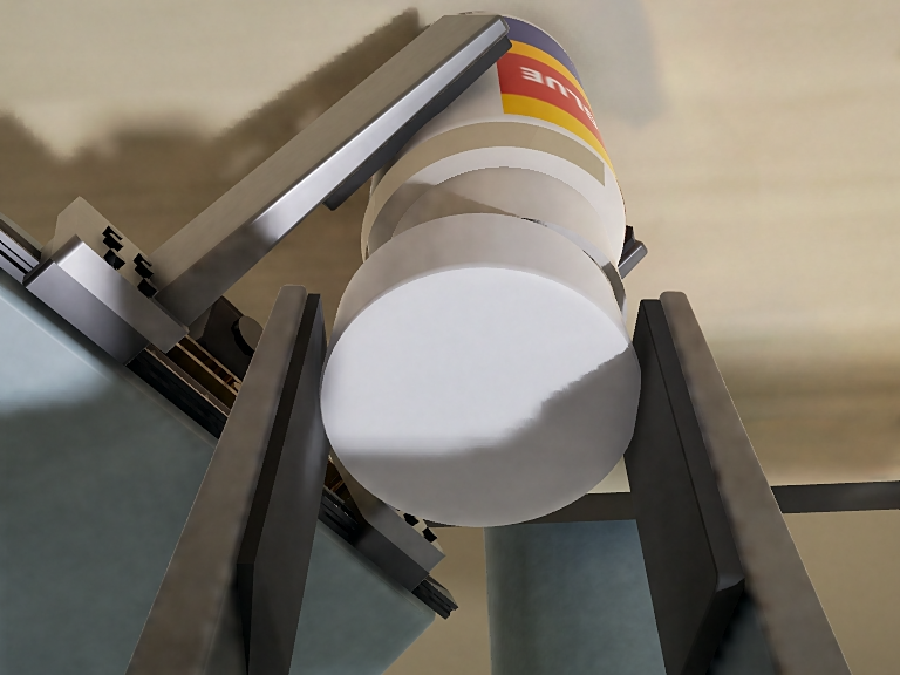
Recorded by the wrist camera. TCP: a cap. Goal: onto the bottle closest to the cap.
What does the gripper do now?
Swing the cap's rear end 8° away from the viewer, pivoting on its leading end. Move the cap 5.1 mm to the right. Then slide it straight on.
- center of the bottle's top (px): [503, 324]
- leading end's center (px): [477, 347]
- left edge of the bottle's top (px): [380, 332]
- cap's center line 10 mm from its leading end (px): [478, 378]
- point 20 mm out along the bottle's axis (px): [509, 398]
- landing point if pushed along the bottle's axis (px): [476, 325]
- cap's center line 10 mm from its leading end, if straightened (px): [478, 384]
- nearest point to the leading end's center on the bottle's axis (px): [505, 347]
